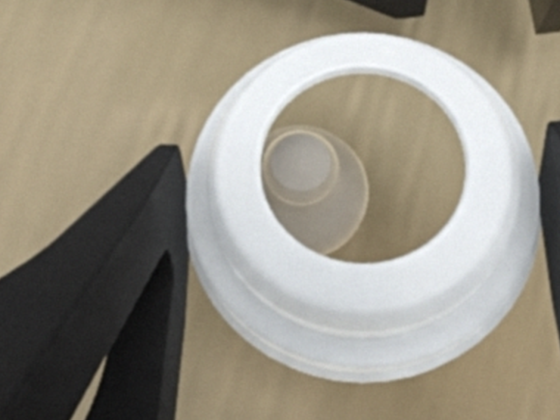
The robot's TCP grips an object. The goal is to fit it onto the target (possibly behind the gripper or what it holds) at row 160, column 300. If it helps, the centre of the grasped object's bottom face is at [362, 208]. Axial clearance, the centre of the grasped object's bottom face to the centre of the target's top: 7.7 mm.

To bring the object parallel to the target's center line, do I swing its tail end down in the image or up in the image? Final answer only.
Down
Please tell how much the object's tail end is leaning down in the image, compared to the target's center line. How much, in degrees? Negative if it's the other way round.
-3.8
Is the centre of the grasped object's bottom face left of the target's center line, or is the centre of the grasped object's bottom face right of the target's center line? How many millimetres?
9.4 mm right
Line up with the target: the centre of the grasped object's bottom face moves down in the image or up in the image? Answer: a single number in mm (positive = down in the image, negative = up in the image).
-8.7
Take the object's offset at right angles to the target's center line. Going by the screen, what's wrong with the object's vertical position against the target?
It's low
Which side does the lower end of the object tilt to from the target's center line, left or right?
Right
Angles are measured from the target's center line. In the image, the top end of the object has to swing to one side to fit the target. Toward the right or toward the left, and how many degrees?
Toward the right, 3.8°
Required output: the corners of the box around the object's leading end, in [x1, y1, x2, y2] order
[188, 50, 536, 382]
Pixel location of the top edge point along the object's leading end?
[365, 50]
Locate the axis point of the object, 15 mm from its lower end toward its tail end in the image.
[363, 181]
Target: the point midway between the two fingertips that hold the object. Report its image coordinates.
[363, 168]
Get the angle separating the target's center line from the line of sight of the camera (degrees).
13.3
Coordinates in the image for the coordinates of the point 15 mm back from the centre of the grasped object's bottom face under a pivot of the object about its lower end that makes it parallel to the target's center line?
[371, 188]
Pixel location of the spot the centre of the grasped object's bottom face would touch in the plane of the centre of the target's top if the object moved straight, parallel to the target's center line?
[359, 217]
